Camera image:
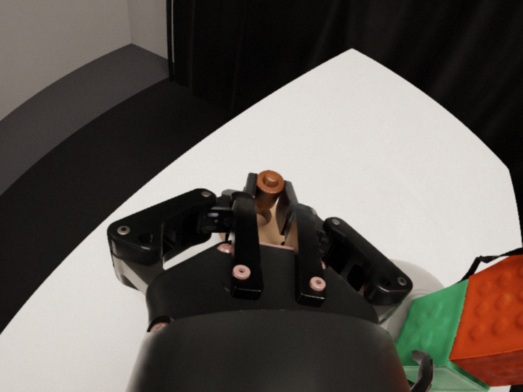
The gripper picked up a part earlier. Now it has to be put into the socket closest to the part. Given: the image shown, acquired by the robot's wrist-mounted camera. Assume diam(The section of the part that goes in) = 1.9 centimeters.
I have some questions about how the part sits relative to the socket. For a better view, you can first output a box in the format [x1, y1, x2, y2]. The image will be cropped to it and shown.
[210, 150, 310, 250]
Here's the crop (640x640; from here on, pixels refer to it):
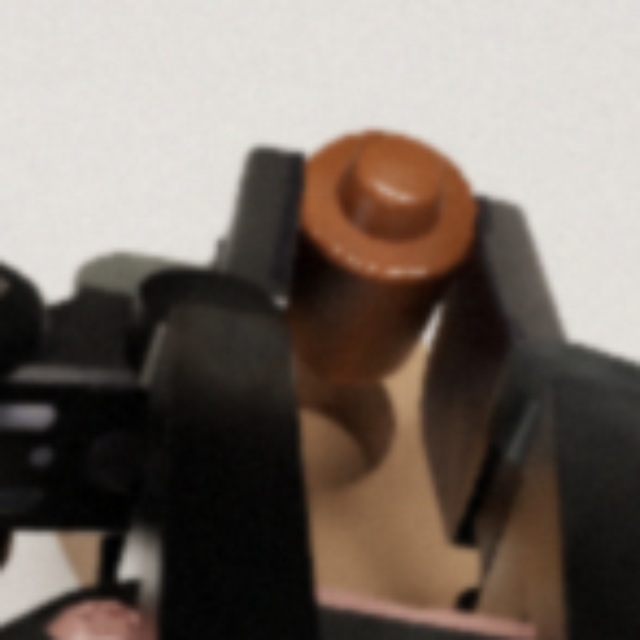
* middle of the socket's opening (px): (316, 415)
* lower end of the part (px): (347, 323)
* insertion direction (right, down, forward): [-0.17, 0.53, 0.83]
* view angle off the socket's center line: 29°
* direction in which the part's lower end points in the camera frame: [-0.17, 0.55, 0.82]
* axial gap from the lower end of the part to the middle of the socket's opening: 23.0 mm
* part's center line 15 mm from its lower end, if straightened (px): (372, 252)
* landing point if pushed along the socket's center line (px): (315, 415)
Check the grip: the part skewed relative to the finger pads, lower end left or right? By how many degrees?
1° right
